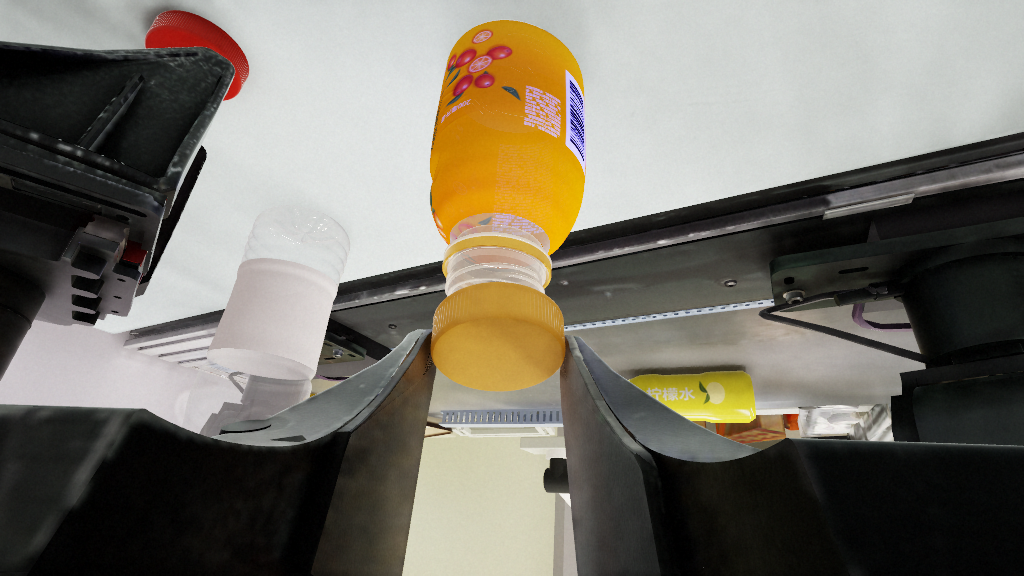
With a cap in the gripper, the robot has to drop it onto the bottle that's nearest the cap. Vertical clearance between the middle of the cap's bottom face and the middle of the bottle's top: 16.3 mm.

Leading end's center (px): (498, 326)
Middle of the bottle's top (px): (493, 301)
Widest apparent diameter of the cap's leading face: 131 px
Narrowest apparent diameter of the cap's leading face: 80 px
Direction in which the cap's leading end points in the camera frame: [-0.01, -0.74, 0.68]
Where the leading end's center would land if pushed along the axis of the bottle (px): (503, 279)
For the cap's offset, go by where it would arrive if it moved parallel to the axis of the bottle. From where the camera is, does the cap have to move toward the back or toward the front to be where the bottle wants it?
back
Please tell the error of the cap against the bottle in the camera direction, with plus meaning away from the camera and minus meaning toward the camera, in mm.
-17.3 mm
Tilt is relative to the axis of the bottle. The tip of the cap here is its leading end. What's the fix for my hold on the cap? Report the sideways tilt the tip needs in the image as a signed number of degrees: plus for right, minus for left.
3.4°
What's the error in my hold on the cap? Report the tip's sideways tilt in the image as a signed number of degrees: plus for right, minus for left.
-3.4°
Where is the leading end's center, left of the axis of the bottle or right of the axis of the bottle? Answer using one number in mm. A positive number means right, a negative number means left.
2.4
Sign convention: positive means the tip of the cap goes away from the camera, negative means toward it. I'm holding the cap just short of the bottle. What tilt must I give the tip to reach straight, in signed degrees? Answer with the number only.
-15.4
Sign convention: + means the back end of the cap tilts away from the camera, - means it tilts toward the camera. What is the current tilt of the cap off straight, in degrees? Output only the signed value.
-15.4
